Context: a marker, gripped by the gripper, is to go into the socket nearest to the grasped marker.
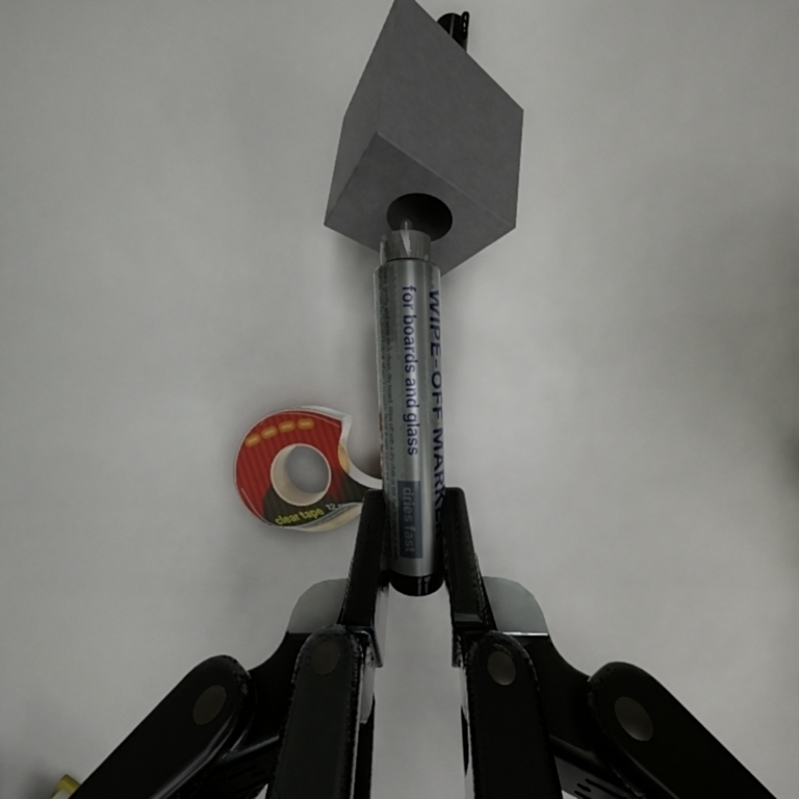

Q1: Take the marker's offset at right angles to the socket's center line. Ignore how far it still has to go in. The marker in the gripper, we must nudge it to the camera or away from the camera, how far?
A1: Away from the camera, 3.2 mm.
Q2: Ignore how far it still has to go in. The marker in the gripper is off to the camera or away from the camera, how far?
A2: To the camera, 3.2 mm.
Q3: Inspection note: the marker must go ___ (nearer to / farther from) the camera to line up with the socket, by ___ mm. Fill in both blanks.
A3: Farther from, 3.2 mm
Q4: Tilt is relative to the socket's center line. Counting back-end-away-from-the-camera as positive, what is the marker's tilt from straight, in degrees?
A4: 13 degrees
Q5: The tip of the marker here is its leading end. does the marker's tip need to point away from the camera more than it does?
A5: yes
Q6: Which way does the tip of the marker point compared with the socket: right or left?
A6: Left
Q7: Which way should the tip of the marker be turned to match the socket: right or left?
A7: Right
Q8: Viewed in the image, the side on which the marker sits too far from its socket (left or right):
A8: Left
